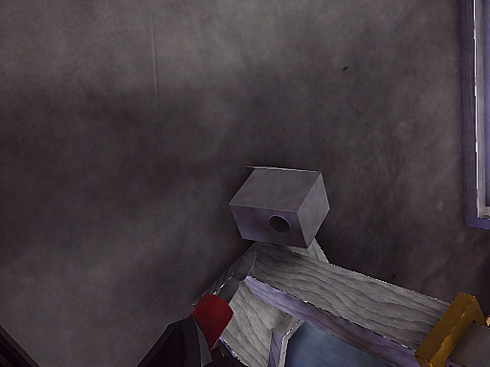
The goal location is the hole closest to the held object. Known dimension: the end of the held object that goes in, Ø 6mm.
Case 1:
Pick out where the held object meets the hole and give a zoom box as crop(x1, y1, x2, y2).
crop(200, 200, 310, 310)
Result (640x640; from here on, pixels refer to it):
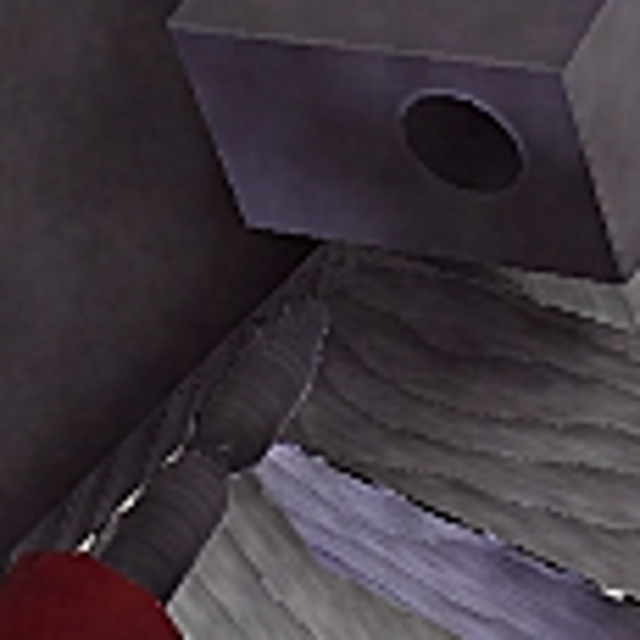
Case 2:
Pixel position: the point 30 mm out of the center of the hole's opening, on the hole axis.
(286, 424)
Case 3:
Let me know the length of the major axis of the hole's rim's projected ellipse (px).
131
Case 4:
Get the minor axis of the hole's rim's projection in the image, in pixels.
80
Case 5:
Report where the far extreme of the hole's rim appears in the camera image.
(439, 177)
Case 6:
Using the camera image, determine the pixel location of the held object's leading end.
(316, 307)
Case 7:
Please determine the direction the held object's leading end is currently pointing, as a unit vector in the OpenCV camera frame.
[0.47, -0.58, 0.67]
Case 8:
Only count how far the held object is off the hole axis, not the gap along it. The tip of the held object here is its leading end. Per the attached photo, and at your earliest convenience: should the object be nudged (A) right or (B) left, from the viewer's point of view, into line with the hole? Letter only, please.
A
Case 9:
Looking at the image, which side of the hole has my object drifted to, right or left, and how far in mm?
Left, 3 mm
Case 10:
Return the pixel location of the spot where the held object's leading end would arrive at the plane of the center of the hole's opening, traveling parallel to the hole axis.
(399, 176)
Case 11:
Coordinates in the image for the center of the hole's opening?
(461, 144)
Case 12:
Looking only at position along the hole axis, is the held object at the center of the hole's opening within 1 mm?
no
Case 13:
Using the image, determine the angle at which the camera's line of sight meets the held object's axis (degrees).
54
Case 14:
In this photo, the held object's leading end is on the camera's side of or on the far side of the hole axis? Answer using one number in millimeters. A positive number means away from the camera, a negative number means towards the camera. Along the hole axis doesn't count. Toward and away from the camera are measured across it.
8
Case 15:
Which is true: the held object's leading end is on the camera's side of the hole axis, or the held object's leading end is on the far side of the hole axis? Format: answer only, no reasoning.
far side
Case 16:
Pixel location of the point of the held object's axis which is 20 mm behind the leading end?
(189, 494)
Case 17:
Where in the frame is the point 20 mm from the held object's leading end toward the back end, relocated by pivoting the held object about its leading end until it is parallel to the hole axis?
(191, 501)
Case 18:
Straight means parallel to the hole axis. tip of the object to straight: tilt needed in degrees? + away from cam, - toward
-2°
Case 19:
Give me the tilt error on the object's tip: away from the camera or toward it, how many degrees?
Away from the camera, 2°
